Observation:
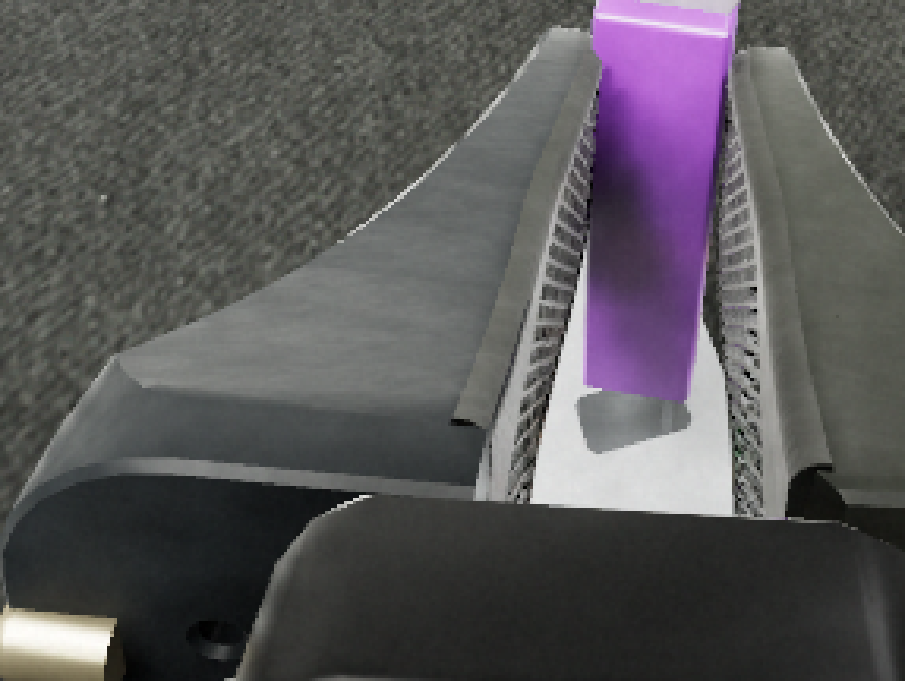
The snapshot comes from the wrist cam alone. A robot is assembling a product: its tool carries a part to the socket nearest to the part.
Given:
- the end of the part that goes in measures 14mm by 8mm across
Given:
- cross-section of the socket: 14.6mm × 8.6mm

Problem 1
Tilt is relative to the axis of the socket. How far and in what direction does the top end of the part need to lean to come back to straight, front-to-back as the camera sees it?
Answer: 5° toward the camera
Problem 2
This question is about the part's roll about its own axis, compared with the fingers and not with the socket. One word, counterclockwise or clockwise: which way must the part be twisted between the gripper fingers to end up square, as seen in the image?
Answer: counterclockwise
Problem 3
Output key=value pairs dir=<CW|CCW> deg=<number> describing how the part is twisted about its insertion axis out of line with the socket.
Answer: dir=CW deg=27
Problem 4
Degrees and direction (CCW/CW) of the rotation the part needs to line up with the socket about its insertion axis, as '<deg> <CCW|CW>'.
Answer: 27 CCW
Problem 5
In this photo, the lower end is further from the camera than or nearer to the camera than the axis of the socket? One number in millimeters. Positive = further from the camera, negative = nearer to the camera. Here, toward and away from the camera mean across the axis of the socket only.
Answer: -0.2
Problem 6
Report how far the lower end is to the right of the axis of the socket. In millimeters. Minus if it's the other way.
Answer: +0.3
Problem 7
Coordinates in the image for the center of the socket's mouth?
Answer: (633, 412)
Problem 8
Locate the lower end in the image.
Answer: (639, 372)
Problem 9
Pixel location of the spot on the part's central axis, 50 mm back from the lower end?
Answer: (660, 87)
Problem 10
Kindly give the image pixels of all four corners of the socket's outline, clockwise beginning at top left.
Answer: (572, 398), (674, 370), (694, 426), (589, 457)
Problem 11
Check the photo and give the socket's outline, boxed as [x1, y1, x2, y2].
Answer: [572, 370, 694, 457]
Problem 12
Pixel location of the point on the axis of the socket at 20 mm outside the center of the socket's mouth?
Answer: (640, 331)
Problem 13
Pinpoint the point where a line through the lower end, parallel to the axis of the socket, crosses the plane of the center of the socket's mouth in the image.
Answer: (635, 414)
